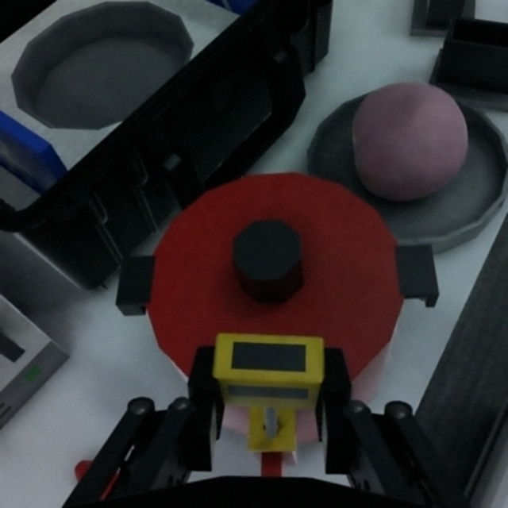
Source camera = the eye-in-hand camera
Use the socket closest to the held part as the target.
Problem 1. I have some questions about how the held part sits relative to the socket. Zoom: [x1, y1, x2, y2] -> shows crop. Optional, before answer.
[230, 390, 330, 490]
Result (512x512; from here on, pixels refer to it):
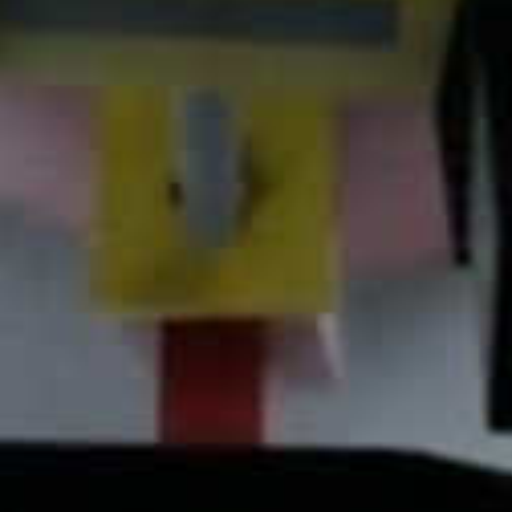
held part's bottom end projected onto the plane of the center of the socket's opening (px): (213, 251)
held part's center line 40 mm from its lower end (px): (205, 53)
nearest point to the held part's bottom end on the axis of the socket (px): (210, 179)
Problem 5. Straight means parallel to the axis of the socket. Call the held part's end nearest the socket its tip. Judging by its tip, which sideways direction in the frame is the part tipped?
Left
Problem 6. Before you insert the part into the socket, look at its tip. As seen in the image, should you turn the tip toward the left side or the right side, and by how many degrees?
The right side, 5 degrees
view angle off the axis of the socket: 14 degrees
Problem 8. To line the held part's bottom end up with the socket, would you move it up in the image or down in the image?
up
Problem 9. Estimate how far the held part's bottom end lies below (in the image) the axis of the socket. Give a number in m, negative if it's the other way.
0.0048
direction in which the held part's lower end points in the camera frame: [0.04, 0.57, 0.82]
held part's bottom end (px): (211, 246)
